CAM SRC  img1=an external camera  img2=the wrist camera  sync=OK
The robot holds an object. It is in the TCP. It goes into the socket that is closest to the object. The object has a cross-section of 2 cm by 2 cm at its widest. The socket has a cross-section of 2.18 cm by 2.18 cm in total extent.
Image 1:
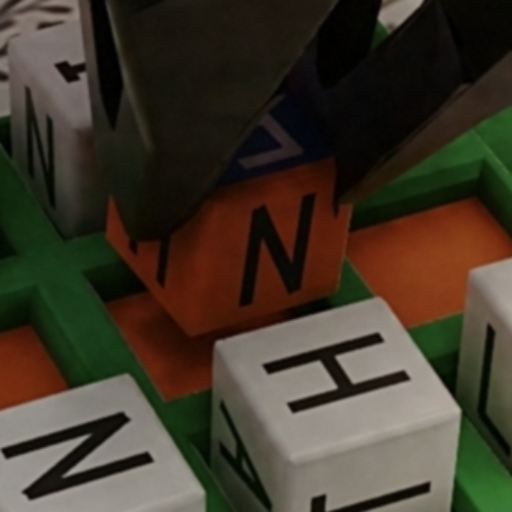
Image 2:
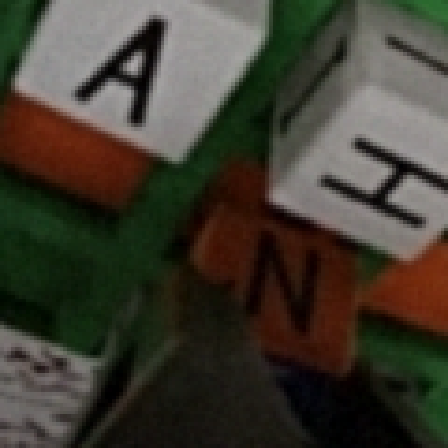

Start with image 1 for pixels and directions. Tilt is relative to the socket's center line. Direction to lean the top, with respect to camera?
Toward the camera.
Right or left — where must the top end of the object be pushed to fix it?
It must be pushed to the left.
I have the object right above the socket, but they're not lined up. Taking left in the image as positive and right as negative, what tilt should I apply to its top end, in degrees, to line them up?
4.9°
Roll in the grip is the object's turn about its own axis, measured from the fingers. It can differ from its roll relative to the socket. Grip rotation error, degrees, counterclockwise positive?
+12.8°
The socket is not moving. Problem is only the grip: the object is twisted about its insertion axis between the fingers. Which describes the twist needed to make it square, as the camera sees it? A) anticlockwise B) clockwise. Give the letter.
B
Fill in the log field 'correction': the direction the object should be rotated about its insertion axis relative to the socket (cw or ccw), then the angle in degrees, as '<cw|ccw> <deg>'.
cw 5.6
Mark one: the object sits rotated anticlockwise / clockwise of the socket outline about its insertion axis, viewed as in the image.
anticlockwise
